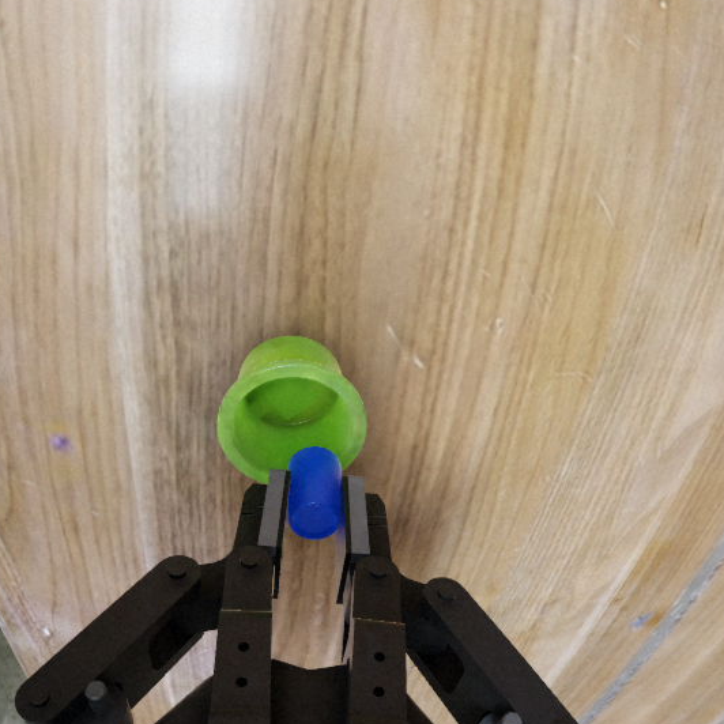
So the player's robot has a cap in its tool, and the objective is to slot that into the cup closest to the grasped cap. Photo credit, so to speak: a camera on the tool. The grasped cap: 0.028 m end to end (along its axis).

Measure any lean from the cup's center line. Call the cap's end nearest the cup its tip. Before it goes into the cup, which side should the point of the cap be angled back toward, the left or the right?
It should be angled back toward the left.
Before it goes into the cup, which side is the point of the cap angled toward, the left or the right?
It's angled toward the right.
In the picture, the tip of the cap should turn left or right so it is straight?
left
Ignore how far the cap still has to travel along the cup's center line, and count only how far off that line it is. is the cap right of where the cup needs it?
yes
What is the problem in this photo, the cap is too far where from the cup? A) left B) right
B
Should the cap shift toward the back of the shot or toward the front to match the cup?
Toward the front
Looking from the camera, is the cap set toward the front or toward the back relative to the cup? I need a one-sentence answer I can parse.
It is set toward the back.
